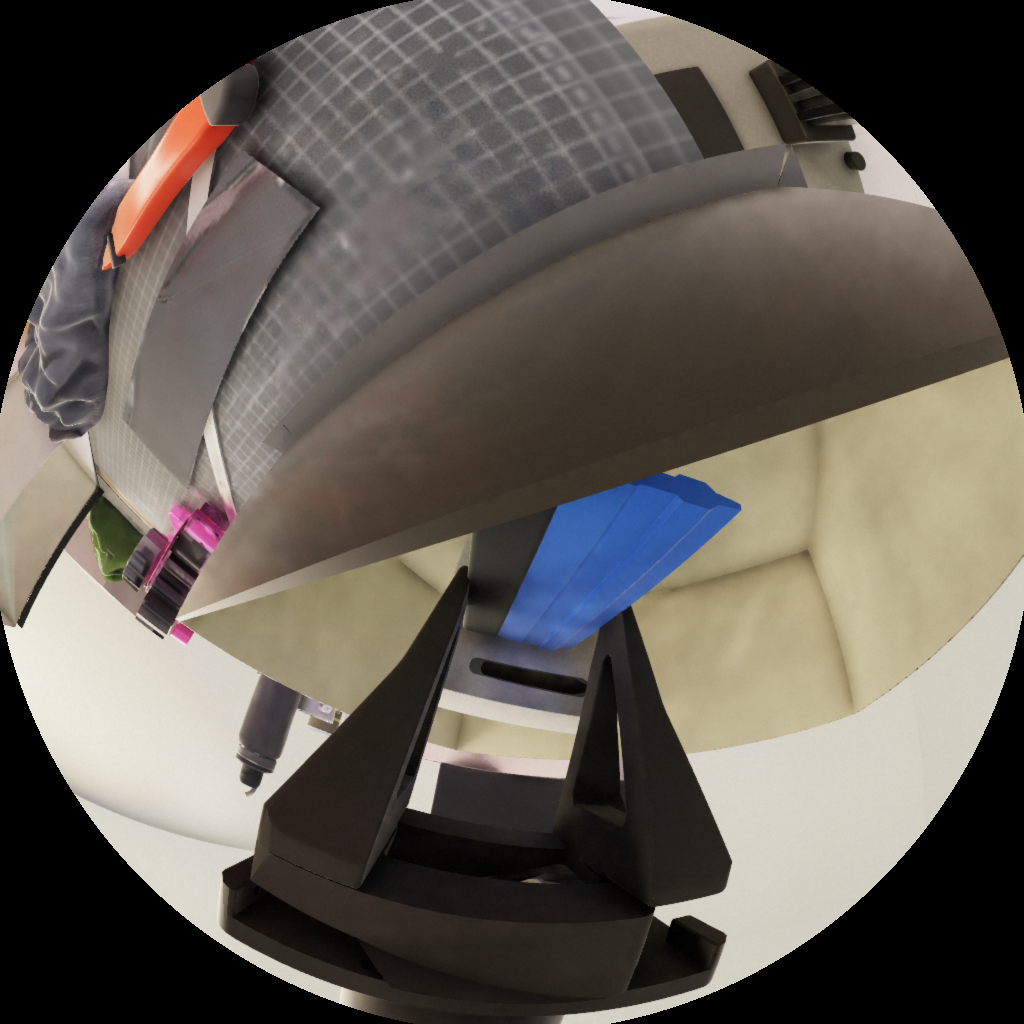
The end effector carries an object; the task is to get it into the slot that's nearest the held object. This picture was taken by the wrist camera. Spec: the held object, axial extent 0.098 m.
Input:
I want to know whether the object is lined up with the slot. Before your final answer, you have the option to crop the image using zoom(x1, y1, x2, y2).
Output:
zoom(350, 370, 780, 800)
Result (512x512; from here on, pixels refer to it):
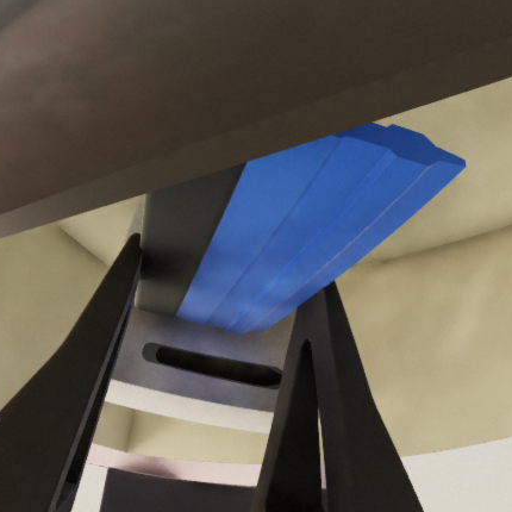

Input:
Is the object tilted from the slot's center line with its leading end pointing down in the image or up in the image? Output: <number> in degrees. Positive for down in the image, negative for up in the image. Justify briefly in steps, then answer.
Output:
Leading end at (199, 317)
50 mm back along its center line: (237, 263)
If it were straight, that would be at (254, 238)
The difference has a component of 25.7 px down in the image
At about 3.95 px/mm, that's 25.7 / 3.95 = 6.5 mm
Its tail end leans asin(6.5 / 50) = 7° that way, so its leading end points up in the image
Answer: -7

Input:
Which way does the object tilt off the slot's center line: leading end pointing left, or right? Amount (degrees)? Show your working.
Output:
Leading end at (199, 317)
50 mm back along its center line: (237, 263)
If it were straight, that would be at (254, 238)
The difference has a component of 18.4 px left
At about 4.32 px/mm, that's 18.4 / 4.32 = 4.3 mm
Its tail end leans asin(4.3 / 50) = 5° that way, so its leading end points right
Answer: 5 degrees right

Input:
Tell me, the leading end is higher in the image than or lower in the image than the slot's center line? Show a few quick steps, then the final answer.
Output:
Leading end at (199, 317), slot at (224, 368)
Gap along the axis ≈ 2.2 mm
Pushed straight in, it lands at (198, 319)
Its miss has a component of 47.7 px up in the image
Scale that way ≈ 2.93 px/mm
Offset = 47.7 / 2.93 = 16.3 mm
Answer: Higher
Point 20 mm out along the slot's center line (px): (245, 351)
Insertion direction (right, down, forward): [-0.23, 0.64, 0.74]
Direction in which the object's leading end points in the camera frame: [-0.15, 0.54, 0.83]
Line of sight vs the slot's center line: 22 degrees
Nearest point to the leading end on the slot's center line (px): (226, 367)
